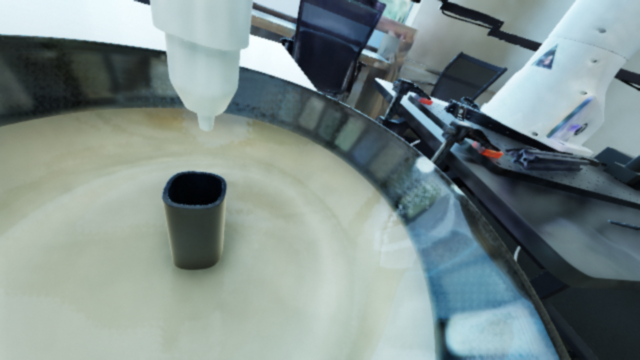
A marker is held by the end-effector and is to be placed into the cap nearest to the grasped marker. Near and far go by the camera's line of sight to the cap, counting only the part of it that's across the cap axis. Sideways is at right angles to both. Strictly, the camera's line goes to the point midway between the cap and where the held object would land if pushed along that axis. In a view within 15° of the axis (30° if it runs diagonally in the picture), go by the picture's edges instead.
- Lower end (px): [206, 129]
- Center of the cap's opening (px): [196, 188]
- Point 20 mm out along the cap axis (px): [195, 134]
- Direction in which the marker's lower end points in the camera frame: [-0.29, 0.75, 0.60]
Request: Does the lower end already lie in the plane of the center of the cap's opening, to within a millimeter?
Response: No
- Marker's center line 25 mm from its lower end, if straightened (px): [206, 36]
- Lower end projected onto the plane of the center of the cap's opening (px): [206, 175]
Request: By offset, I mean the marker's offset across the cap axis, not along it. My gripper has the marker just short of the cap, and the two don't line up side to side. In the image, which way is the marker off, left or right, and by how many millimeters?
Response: Right, 2.9 mm
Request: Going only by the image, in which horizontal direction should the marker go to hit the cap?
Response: Leftward
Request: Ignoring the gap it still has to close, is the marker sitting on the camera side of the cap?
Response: No
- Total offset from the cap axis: 7.0 mm
